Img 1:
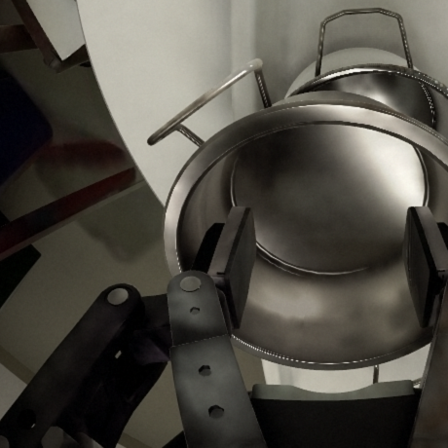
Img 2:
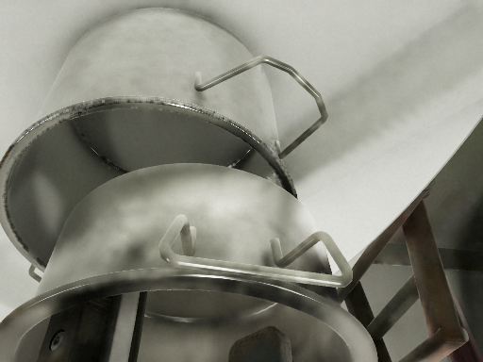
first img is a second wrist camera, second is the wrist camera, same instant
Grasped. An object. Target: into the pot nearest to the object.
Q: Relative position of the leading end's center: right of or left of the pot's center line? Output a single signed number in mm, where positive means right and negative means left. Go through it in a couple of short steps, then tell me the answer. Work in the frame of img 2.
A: Leading end at (194,252), pot at (151,225)
Gap along the axis ≈ 2.8 mm
Pushed straight in, it lands at (195,246)
Its miss has a component of 45.2 px right
Scale that way ≈ 3.02 px/mm
Offset = 45.2 / 3.02 = 15.0 mm
So: 15.0
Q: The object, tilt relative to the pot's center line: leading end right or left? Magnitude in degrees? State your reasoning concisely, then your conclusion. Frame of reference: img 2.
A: Leading end at (194,252)
30 mm back along its center line: (190,334)
If it were straight, that would be at (190,333)
The difference has a component of 0.3 px left
At about 3.45 px/mm, that's 0.3 / 3.45 = 0.1 mm
Its rear end leans asin(0.1 / 30) = 0° that way
So: 0 deg
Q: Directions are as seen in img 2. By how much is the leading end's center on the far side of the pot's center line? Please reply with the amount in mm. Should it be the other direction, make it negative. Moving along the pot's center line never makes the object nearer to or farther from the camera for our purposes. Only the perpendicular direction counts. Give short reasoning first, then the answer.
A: Img 2: leading end at (194,252), pot at (151,225)
Img 1: leading end at (329,196), pot at (372,186)
Let g be the gap along the axis, d the offset away from img 2's camera, and s the offset to the right in img 2
s ≈ 15.0 mm
In img 2 it looks 7.1 mm out along the axis: 0.75 g + 0.66 d - 0.04 s = 7.1
In img 1 it looks 0.3 mm out along the axis: 0.49 g - 0.79 d + 0.37 s = 0.3
Solving: g = 2.9 mm, d = 8.4 mm
So: 8.4
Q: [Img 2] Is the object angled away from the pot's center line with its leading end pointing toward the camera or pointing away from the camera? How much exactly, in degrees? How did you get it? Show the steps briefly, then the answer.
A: Leading end at (194,252)
30 mm back along its center line: (190,334)
If it were straight, that would be at (190,333)
The difference has a component of 0.8 px away from the camera
At about 1.8 px/mm, that's 0.8 / 1.8 = 0.4 mm
Its rear end leans asin(0.4 / 30) = 1° that way, so its leading end points toward the camera
So: toward, 1 deg
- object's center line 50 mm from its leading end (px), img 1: (329,284)
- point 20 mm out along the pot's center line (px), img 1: (378,214)
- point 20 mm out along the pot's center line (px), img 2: (144,276)
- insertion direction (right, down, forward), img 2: [-0.03, -0.67, 0.74]
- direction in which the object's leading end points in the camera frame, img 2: [-0.03, -0.68, 0.73]
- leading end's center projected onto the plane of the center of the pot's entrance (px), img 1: (329,192)
